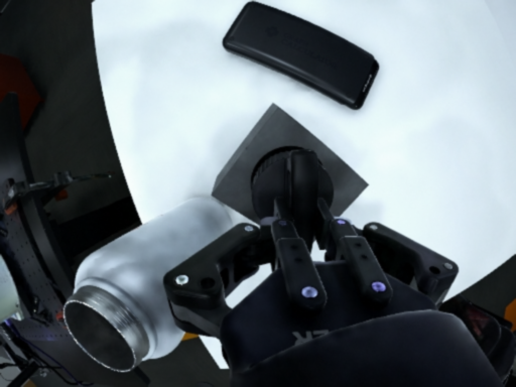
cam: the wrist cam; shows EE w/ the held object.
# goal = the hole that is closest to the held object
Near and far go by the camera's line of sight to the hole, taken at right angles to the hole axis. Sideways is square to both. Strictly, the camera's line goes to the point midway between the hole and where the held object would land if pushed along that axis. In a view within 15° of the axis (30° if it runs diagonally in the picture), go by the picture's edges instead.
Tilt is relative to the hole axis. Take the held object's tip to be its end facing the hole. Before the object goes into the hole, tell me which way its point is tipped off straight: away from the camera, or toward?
Away
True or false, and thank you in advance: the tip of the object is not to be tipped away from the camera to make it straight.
True
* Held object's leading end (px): (290, 187)
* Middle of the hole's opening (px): (288, 183)
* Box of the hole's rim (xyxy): [250, 146, 325, 216]
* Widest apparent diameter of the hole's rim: 76 px
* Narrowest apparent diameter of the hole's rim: 69 px
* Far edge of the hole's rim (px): (300, 213)
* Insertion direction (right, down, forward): [-0.04, -0.44, 0.90]
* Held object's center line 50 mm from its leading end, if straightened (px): (301, 216)
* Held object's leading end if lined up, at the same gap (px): (290, 187)
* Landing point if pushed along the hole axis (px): (288, 182)
